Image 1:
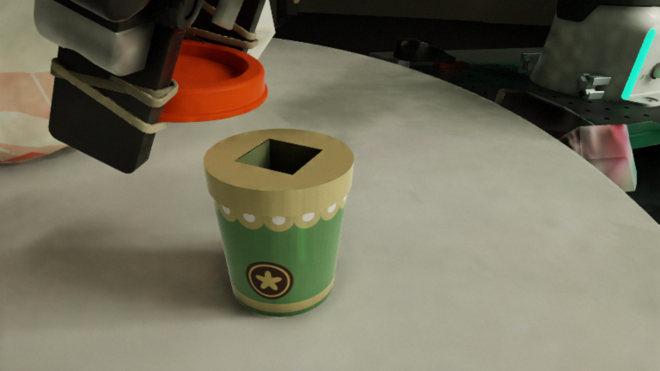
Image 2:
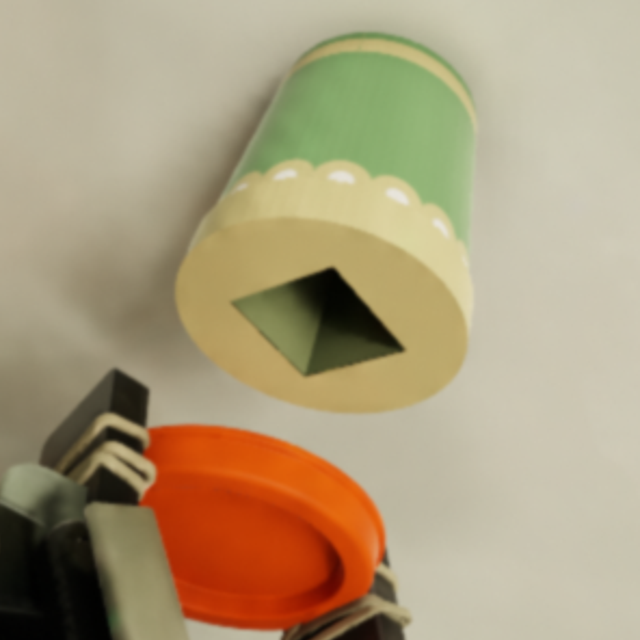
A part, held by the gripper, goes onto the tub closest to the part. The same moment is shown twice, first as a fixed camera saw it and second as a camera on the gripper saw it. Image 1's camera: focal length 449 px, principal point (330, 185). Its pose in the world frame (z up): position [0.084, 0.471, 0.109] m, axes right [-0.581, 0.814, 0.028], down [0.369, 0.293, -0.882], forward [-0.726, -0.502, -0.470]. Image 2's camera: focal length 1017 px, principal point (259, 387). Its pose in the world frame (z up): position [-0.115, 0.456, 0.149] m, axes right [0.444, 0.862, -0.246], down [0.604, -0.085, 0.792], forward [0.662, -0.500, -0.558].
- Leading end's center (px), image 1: (174, 86)
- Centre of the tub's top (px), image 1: (279, 155)
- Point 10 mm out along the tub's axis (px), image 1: (279, 125)
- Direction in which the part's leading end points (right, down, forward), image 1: [-0.13, 0.86, 0.49]
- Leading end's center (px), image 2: (230, 520)
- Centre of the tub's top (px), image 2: (317, 326)
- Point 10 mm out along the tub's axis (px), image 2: (303, 376)
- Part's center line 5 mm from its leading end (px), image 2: (224, 546)
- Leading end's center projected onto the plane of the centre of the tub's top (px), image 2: (263, 412)
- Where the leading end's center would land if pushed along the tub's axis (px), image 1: (184, 159)

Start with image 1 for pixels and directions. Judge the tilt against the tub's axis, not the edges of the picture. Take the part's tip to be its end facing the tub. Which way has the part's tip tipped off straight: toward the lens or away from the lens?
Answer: Away from the lens, by 3°.

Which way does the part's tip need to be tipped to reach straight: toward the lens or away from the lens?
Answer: Toward the lens, by 3°.

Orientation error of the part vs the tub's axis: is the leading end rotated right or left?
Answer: Left

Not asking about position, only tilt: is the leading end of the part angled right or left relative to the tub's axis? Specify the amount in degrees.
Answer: 6° left

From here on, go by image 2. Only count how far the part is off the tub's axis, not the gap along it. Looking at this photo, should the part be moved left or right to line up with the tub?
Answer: It should be moved right.

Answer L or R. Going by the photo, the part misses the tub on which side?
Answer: L
